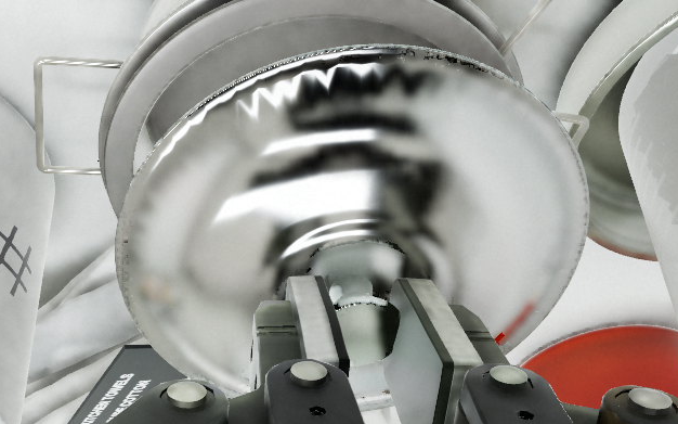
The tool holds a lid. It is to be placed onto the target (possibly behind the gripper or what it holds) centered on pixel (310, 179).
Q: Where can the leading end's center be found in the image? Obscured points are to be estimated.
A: (346, 263)
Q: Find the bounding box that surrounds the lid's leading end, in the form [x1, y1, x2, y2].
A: [114, 44, 587, 411]
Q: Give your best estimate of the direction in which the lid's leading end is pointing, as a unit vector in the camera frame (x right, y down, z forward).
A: [0.00, -0.72, 0.70]
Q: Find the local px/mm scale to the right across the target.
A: 4.2
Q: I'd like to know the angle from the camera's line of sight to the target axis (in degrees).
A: 42°
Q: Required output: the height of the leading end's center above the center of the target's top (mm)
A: 33 mm
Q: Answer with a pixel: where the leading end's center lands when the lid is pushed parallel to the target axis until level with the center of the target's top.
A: (331, 158)
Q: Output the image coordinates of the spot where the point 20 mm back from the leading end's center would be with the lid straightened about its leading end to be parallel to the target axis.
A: (356, 339)
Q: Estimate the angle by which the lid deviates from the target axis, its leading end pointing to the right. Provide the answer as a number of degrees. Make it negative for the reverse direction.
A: -1
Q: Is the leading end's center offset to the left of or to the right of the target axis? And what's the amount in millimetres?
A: Right, 5 mm
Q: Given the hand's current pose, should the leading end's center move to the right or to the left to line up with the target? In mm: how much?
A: Left, 5 mm
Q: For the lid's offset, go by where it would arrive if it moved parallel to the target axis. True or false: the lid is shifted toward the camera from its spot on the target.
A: True
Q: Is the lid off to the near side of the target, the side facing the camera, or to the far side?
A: near
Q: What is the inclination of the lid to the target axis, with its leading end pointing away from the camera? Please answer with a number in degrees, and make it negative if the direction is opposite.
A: +7
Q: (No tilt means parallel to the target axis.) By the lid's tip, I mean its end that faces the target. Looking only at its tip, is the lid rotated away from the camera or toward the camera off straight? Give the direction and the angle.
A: Away from the camera, 7°
